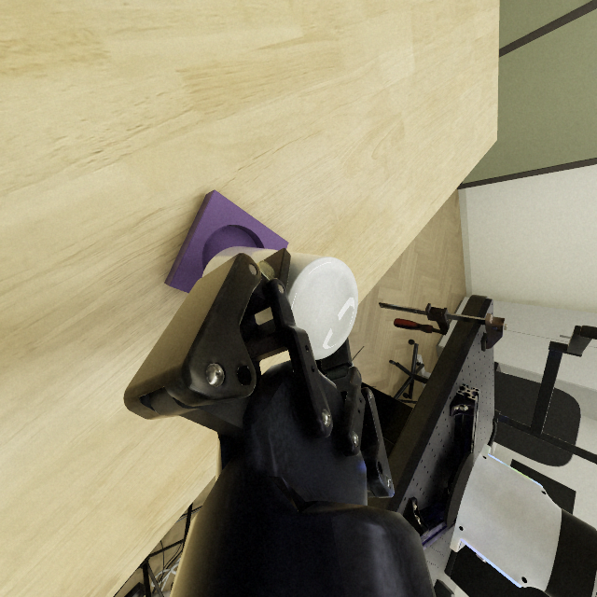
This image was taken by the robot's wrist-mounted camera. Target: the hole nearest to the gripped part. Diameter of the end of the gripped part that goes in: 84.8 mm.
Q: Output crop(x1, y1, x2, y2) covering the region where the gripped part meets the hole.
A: crop(90, 110, 370, 390)
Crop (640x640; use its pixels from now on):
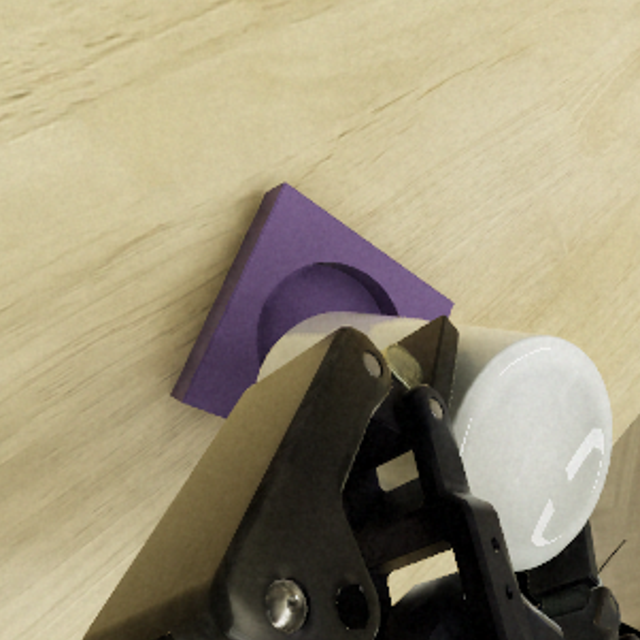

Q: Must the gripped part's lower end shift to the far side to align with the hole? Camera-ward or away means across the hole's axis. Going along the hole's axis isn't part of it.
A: Yes

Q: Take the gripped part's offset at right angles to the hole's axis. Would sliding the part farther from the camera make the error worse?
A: No

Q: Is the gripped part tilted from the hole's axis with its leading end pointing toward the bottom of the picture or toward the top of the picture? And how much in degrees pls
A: Down, 0.3°

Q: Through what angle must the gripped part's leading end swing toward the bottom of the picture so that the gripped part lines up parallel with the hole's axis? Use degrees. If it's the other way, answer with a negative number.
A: -0.3

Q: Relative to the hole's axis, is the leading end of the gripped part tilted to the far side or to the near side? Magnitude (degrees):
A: Near side, 0.4°

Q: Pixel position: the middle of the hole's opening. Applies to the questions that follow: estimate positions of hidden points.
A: x=336, y=343

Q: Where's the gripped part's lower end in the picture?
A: x=345, y=403

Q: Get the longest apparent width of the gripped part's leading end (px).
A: 182 px

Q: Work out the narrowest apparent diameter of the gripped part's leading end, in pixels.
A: 165 px

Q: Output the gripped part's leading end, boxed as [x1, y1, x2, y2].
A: [253, 311, 420, 491]

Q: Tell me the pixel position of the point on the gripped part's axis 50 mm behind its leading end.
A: x=401, y=418

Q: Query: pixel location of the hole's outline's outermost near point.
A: x=256, y=326

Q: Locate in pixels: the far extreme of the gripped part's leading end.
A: x=419, y=413

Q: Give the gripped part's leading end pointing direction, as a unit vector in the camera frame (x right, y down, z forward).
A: [-0.64, -0.16, 0.75]

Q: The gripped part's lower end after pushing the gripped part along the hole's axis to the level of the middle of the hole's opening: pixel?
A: x=306, y=392
